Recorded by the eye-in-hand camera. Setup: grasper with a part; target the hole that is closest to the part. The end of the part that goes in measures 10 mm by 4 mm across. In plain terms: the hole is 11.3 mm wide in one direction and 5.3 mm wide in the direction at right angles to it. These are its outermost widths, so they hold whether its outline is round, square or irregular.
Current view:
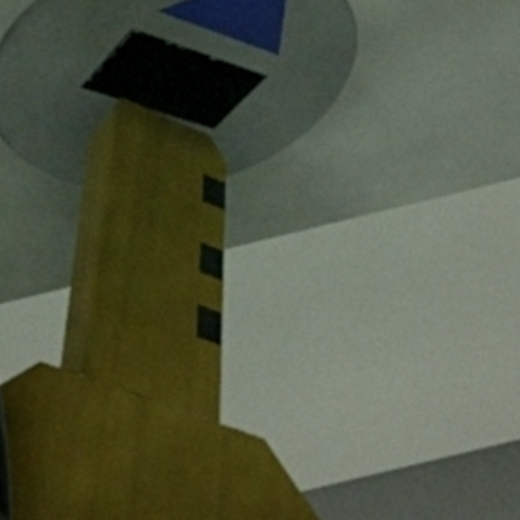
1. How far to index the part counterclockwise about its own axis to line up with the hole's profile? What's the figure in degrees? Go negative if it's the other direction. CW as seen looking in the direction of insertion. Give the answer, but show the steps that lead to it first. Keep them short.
Across its leading end, its midline runs from (109, 100) to (210, 143)
Matched to the hole, that would run from (111, 97) to (207, 145)
So it's rolled about 5° counterclockwise
=> -5

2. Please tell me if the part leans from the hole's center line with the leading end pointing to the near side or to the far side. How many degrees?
4° to the far side

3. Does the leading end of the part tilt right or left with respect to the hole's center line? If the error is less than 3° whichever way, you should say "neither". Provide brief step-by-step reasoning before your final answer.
Leading end at (160, 122)
20 mm back along its center line: (142, 356)
If it were straight, that would be at (213, 357)
The difference has a component of 68.5 px left
At about 15.31 px/mm, that's 68.5 / 15.31 = 4.5 mm
Its tail end leans asin(4.5 / 20) = 13° that way, so its leading end points right
=> right

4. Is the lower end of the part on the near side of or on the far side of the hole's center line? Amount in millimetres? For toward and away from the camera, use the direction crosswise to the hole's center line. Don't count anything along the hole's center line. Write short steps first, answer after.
Leading end at (160, 122), hole at (175, 81)
Gap along the axis ≈ 4.4 mm
Pushed straight in, it lands at (150, 79)
Its miss has a component of 7.3 px to the near side
Scale that way ≈ 8.08 px/mm
Offset = 7.3 / 8.08 = 0.9 mm
=> 0.9 mm to the near side
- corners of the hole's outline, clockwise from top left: (134, 35), (256, 78), (212, 122), (91, 84)
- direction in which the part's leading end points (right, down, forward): [0.08, -0.71, 0.70]
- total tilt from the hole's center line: 13°
